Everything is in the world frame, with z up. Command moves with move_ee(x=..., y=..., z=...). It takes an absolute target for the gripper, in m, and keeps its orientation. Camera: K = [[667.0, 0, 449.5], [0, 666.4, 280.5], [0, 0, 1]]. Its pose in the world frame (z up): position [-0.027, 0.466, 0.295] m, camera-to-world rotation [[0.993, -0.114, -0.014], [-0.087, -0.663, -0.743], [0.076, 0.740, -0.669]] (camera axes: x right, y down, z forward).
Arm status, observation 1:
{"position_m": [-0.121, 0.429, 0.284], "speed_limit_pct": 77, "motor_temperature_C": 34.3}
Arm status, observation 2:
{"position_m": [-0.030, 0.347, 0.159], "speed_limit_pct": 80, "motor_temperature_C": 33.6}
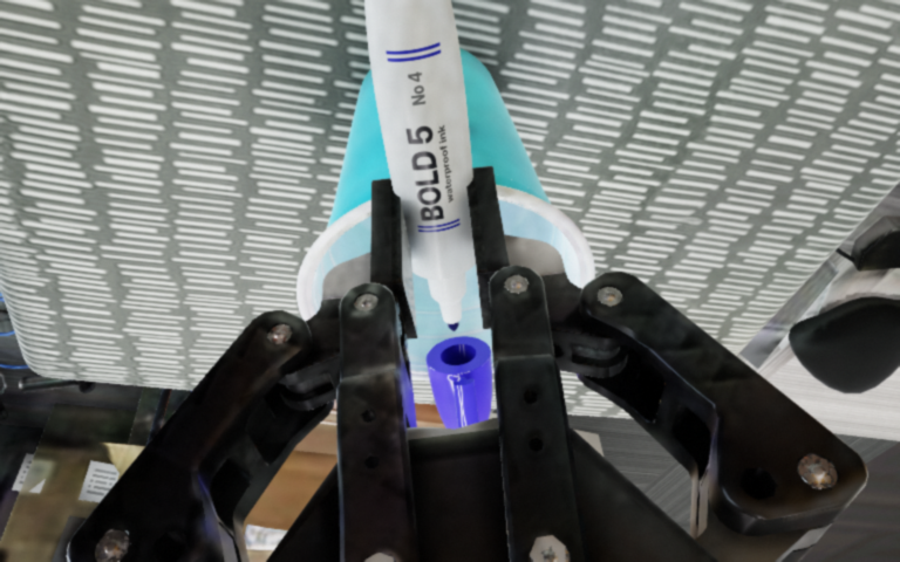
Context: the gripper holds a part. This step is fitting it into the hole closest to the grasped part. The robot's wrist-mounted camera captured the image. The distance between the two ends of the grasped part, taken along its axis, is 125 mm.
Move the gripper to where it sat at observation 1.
move_ee(x=-0.121, y=0.429, z=0.284)

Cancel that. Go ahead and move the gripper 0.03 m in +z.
move_ee(x=-0.030, y=0.347, z=0.189)

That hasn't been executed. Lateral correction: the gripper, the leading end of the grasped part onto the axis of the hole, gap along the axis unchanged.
move_ee(x=-0.030, y=0.347, z=0.161)

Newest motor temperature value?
33.6 C
